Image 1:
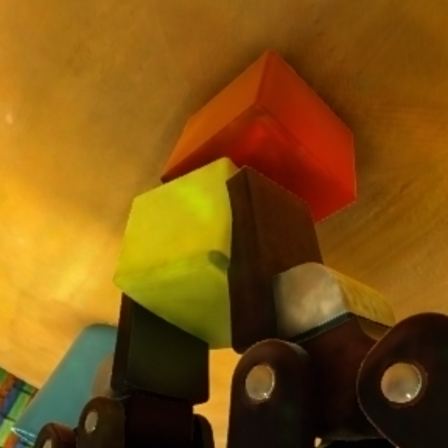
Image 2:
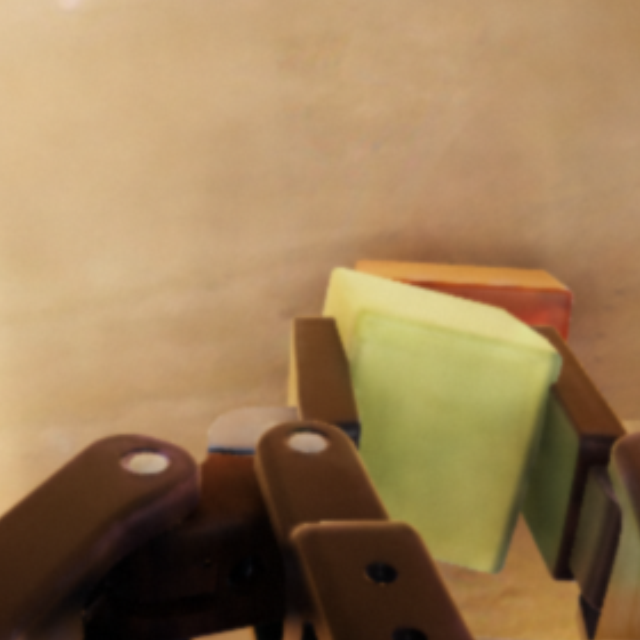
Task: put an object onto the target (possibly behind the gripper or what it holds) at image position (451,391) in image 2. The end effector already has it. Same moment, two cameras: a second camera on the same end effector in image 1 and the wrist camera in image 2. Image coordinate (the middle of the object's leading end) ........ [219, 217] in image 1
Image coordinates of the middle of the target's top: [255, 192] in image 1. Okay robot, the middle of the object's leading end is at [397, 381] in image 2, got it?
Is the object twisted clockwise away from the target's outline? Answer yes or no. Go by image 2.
Yes
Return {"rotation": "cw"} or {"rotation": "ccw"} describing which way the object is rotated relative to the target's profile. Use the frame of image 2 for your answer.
{"rotation": "cw"}
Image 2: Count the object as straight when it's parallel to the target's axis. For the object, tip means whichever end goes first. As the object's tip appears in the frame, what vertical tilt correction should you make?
Tip tilted down
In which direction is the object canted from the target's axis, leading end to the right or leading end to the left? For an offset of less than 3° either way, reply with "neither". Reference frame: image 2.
neither
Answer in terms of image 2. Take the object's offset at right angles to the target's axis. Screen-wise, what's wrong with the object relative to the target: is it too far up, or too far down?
It's too far up on the screen.
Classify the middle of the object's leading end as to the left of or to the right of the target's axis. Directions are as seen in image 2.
left
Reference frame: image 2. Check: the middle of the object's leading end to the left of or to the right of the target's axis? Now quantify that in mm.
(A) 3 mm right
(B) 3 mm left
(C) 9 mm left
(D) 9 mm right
C
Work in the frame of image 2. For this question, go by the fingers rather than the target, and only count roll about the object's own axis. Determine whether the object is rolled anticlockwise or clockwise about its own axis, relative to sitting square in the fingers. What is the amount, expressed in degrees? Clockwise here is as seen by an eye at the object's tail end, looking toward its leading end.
clockwise, 8°
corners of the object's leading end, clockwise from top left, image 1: [133, 196], [224, 149], [305, 235], [216, 268]
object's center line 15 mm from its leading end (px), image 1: [209, 265]
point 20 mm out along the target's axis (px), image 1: [242, 255]
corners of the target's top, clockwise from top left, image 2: [349, 276], [575, 290], [552, 503], [335, 486]
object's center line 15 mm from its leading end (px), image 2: [403, 409]
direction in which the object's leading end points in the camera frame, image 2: [0.08, -0.25, 0.97]
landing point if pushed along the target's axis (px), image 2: [396, 375]
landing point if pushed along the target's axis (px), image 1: [223, 204]
